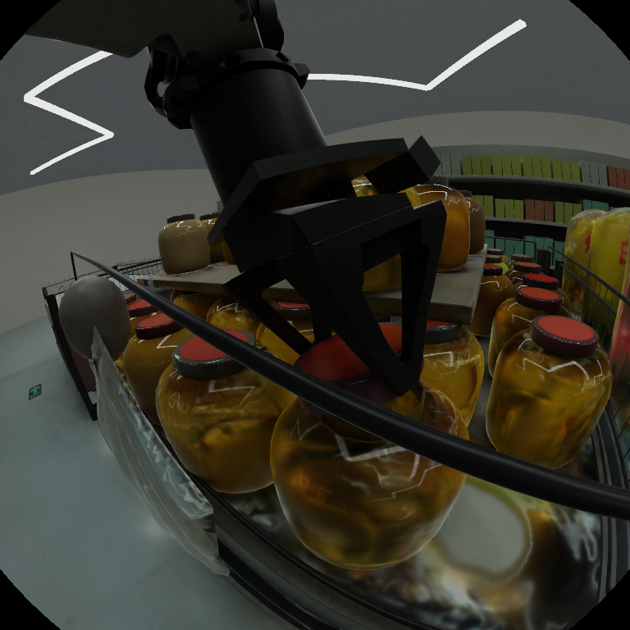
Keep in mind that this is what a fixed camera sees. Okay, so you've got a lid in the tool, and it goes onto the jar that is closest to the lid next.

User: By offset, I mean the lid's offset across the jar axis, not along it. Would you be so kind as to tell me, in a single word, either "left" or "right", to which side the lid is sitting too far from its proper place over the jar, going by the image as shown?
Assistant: left
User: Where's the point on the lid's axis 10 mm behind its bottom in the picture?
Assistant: (354, 357)
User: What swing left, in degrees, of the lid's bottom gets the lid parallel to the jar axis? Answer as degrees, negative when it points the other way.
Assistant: +16
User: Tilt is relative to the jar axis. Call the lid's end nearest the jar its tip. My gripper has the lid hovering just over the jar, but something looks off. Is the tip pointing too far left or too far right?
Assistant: Too far right.
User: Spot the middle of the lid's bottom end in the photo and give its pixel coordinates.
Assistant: (359, 373)
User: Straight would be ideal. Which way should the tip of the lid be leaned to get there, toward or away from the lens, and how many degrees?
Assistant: Away from the lens, 2°
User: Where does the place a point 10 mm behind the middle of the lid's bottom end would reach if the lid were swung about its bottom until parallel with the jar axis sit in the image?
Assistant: (359, 357)
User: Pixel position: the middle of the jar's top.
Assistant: (371, 389)
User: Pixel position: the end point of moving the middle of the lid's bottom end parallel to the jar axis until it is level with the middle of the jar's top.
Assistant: (359, 389)
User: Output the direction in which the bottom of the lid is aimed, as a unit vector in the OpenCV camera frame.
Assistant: [0.34, 0.91, 0.23]
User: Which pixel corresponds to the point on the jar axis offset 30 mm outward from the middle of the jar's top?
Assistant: (371, 341)
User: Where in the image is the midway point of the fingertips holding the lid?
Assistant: (358, 373)
